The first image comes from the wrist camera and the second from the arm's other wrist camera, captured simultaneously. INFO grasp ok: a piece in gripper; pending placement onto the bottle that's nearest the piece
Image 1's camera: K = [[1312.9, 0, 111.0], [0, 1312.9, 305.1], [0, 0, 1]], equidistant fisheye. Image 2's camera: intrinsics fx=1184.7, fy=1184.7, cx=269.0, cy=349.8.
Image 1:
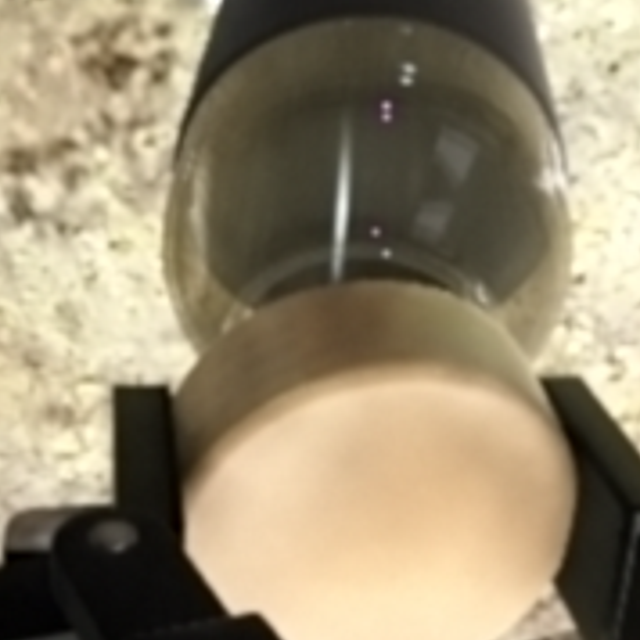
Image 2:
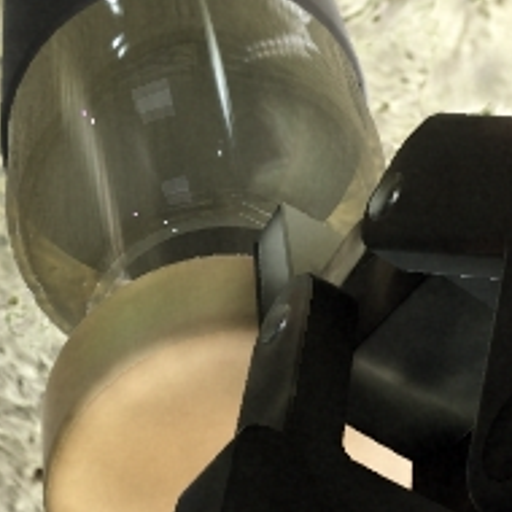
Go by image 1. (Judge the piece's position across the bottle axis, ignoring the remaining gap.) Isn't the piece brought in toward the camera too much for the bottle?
Yes
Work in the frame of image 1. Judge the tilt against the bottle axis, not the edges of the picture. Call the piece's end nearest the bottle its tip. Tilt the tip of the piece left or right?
Right
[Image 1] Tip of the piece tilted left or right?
Left
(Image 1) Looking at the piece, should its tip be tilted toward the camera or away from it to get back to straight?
toward
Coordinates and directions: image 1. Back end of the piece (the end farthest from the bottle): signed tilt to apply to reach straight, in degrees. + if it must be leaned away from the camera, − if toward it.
4°
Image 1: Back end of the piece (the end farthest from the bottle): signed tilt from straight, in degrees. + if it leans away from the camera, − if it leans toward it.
-4°
